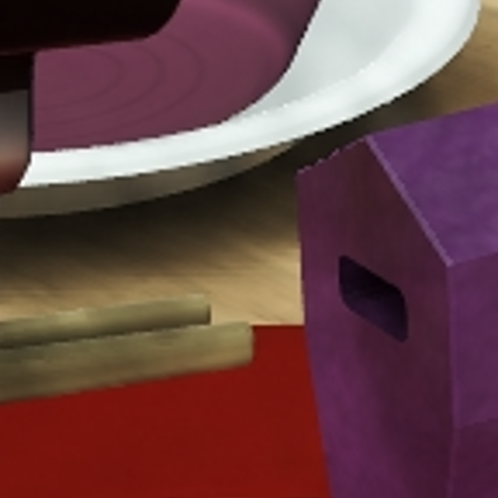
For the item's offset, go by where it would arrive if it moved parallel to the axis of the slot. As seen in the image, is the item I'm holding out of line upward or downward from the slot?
upward

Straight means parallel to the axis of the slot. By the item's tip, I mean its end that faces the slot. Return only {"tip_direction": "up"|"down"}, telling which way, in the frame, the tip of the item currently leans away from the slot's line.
{"tip_direction": "down"}

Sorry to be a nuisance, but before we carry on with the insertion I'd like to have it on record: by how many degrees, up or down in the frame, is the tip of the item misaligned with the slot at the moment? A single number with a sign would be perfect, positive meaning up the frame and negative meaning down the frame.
-6°

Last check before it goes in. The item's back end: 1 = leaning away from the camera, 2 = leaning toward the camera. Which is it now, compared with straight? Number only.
2

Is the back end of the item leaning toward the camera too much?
Yes

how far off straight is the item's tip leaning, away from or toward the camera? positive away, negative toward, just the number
+6°

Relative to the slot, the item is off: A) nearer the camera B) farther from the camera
A
